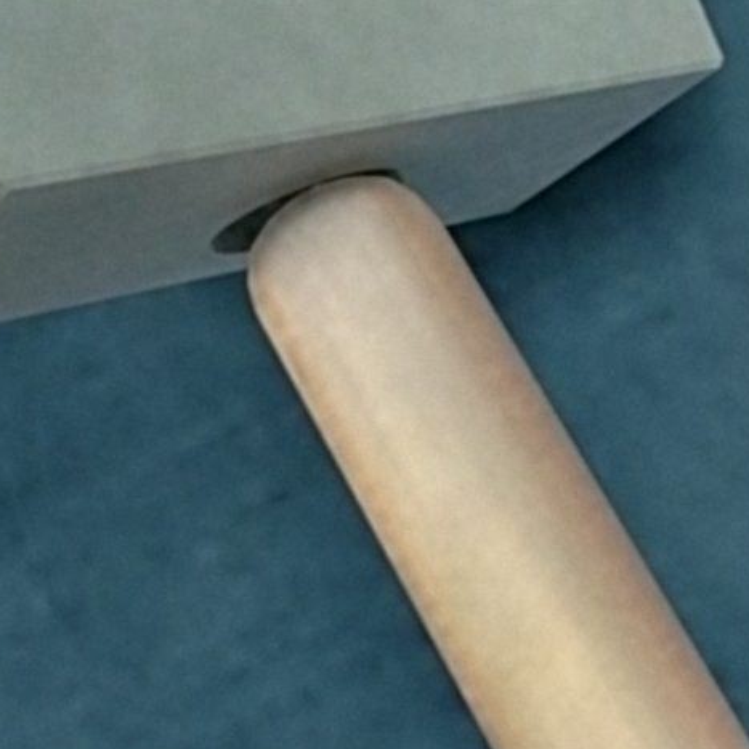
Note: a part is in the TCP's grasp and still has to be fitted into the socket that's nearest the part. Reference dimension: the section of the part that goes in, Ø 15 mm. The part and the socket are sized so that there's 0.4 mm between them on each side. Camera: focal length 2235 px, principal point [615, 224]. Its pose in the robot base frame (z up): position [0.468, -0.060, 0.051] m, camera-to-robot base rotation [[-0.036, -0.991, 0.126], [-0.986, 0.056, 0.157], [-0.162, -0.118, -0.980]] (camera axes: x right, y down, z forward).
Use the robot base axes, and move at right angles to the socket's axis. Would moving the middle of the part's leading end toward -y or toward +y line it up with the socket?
+y

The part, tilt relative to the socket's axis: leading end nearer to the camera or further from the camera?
further

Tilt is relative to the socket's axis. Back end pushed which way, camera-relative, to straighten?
Away from the camera.

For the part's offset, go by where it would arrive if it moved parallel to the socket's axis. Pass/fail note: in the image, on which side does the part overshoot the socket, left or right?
Right

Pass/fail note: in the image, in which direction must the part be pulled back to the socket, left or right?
Left

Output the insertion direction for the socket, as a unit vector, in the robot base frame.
[0.94, 0.34, 0.00]

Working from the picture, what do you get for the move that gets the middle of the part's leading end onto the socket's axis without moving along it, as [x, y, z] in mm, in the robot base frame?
[-0.6, 1.6, -4.2]

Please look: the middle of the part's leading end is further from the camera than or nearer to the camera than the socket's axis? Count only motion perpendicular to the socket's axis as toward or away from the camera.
nearer

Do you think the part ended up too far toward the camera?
Yes

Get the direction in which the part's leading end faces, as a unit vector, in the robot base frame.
[0.85, 0.49, -0.20]

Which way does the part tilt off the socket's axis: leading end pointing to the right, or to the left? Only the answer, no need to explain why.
left

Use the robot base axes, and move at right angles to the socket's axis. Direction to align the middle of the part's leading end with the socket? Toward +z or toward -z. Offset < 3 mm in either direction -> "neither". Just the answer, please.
-z

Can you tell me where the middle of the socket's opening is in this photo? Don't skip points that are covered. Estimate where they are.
[308, 212]

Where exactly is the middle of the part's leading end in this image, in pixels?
[317, 213]

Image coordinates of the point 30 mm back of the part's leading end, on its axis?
[507, 559]

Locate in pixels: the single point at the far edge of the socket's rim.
[316, 233]

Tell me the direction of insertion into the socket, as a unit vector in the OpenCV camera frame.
[-0.37, -0.91, 0.17]

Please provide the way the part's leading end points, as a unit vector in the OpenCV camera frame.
[-0.48, -0.79, 0.38]

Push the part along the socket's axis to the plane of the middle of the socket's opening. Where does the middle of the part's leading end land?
[311, 196]

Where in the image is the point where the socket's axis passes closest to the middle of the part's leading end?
[314, 228]

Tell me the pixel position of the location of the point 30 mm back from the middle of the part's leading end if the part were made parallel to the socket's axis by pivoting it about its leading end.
[464, 597]

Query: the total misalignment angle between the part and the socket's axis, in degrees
15 deg

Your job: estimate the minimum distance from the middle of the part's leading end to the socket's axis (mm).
5 mm
